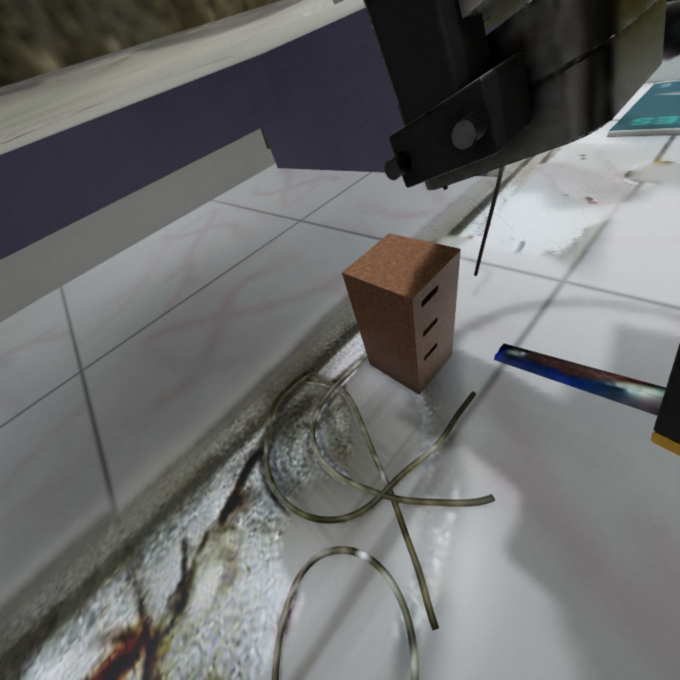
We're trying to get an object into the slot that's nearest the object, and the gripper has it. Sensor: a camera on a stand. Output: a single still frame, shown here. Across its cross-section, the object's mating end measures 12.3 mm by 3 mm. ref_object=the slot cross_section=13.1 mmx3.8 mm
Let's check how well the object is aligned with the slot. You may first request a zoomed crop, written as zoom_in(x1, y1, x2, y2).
zoom_in(350, 200, 660, 510)
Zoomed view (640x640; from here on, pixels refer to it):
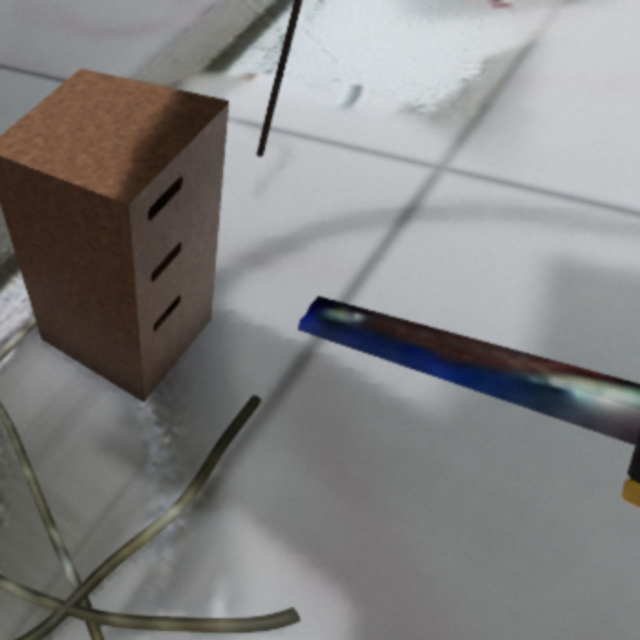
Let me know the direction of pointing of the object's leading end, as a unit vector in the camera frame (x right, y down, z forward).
[-0.64, -0.29, 0.71]
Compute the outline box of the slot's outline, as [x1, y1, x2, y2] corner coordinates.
[150, 240, 181, 284]
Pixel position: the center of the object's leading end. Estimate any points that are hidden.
(306, 312)
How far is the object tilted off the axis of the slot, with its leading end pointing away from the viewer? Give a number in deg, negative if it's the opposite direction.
7.2
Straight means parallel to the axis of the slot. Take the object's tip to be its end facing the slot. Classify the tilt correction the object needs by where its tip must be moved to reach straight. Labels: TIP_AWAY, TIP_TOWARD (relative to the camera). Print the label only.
TIP_TOWARD
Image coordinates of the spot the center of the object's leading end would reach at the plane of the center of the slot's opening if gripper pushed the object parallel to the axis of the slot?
(171, 255)
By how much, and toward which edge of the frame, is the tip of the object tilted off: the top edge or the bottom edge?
6.3° toward the bottom edge
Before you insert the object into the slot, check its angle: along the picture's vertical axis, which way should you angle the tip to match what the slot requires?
Up
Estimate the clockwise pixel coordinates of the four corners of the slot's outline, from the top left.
(181, 240), (181, 250), (151, 284), (150, 274)
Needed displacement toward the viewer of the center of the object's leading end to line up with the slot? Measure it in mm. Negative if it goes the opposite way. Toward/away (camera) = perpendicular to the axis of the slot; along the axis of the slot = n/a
1.2
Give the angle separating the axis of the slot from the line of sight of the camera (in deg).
68.3°
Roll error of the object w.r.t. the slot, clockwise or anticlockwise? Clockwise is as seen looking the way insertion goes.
clockwise
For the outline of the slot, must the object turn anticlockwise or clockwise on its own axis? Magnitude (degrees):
anticlockwise, 14.6°
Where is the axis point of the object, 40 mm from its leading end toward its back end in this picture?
(570, 392)
